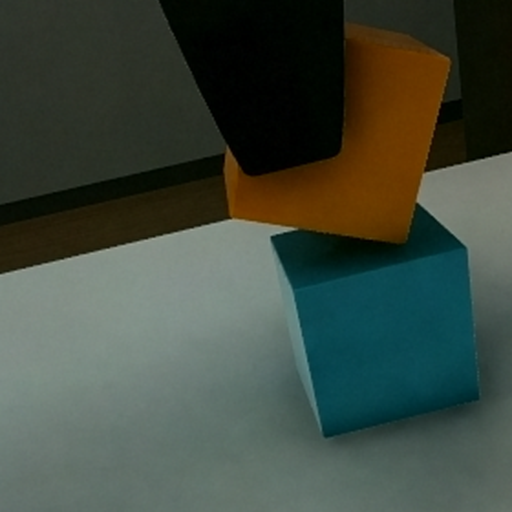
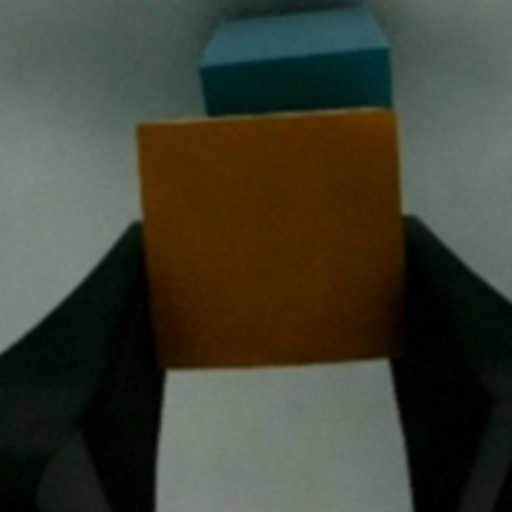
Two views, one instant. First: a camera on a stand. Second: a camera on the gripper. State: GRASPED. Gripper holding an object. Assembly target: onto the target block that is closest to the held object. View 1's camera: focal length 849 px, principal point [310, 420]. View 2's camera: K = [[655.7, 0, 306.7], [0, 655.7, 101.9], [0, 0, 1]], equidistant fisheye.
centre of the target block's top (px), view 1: [360, 239]
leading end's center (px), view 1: [308, 206]
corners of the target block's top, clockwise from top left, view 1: [267, 234], [417, 199], [469, 246], [291, 289]
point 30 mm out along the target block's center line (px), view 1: [340, 111]
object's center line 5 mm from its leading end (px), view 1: [312, 185]
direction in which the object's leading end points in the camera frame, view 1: [-0.19, 0.85, 0.48]
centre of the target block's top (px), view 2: [303, 144]
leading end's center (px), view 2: [277, 207]
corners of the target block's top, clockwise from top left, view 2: [196, 66], [391, 45], [400, 214], [225, 232]
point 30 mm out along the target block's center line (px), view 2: [307, 215]
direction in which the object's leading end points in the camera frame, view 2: [-0.03, 0.01, 1.00]
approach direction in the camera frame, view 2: [-0.03, -0.35, 0.93]
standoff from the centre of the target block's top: 8.8 mm
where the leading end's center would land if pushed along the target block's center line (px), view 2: [277, 188]
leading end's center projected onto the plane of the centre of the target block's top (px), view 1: [315, 240]
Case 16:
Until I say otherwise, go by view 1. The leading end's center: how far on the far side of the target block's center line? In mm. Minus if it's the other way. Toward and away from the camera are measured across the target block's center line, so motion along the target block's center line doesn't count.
5.3
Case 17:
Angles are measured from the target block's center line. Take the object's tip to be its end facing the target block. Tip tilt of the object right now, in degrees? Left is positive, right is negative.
+21°
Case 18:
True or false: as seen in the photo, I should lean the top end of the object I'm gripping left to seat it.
True
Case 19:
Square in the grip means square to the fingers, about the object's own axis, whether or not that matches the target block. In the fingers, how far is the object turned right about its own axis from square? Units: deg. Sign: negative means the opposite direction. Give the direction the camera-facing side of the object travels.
3
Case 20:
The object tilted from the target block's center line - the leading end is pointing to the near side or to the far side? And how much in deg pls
near side, 1°
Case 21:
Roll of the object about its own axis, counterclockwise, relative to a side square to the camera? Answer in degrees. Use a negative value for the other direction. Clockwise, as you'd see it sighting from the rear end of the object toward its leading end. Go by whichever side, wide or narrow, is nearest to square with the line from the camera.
10
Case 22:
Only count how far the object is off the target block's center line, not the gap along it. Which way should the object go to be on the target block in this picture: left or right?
right
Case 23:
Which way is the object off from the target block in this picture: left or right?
left
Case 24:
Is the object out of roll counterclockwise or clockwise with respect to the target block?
clockwise
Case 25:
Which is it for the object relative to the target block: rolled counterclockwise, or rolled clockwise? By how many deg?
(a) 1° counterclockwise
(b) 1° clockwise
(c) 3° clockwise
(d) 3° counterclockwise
c
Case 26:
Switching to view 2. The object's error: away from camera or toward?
Away from the camera.
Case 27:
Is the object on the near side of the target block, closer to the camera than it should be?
No
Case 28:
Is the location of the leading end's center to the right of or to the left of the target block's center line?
left
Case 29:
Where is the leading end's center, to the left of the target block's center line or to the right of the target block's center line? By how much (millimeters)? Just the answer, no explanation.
left, 5.8 mm
